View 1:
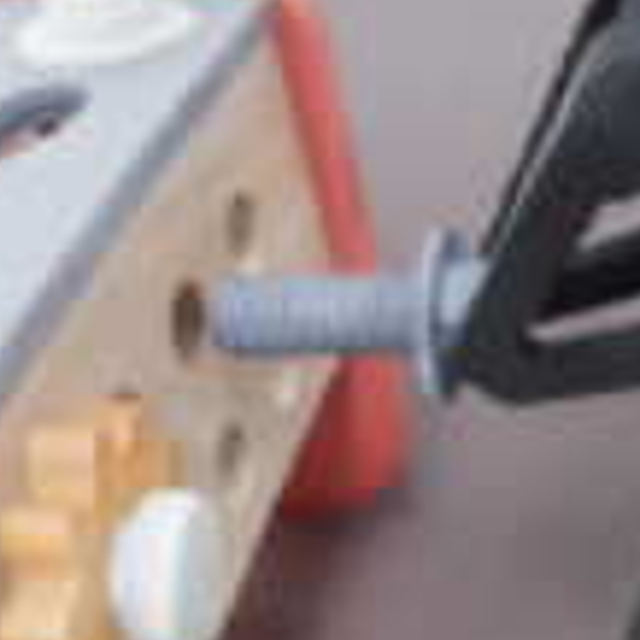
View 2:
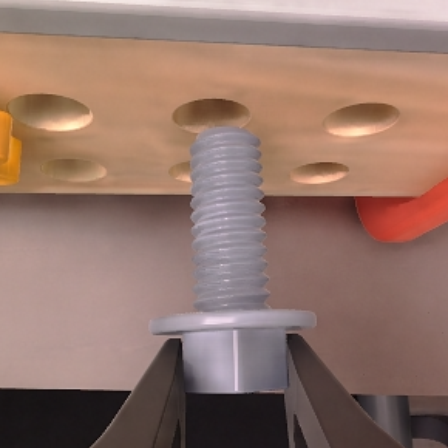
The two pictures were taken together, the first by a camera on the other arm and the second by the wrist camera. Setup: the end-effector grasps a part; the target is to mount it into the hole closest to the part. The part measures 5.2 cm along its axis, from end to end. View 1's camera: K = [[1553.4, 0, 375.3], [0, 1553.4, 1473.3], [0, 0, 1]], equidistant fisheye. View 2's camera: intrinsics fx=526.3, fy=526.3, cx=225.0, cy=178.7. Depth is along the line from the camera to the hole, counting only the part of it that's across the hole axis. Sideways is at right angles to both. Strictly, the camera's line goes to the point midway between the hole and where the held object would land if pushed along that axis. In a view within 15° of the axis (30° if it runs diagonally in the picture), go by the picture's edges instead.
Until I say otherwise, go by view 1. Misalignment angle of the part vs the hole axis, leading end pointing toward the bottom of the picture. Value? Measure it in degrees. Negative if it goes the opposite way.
-2
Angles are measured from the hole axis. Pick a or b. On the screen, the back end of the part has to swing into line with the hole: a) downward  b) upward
b
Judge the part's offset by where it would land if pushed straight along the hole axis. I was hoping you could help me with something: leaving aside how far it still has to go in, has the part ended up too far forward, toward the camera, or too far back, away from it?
back
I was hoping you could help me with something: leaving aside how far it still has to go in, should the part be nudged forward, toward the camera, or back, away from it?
forward
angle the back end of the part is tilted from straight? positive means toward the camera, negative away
-2°
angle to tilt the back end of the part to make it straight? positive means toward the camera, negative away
+2°
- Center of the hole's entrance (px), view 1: (190, 326)
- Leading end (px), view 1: (221, 315)
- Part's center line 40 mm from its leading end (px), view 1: (444, 312)
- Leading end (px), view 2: (227, 137)
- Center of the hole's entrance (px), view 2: (211, 117)
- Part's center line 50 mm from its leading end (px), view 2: (237, 377)
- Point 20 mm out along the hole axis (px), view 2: (213, 202)
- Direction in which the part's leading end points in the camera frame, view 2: [-0.04, -0.95, 0.31]
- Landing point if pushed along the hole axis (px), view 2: (226, 118)
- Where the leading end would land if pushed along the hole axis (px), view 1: (196, 317)
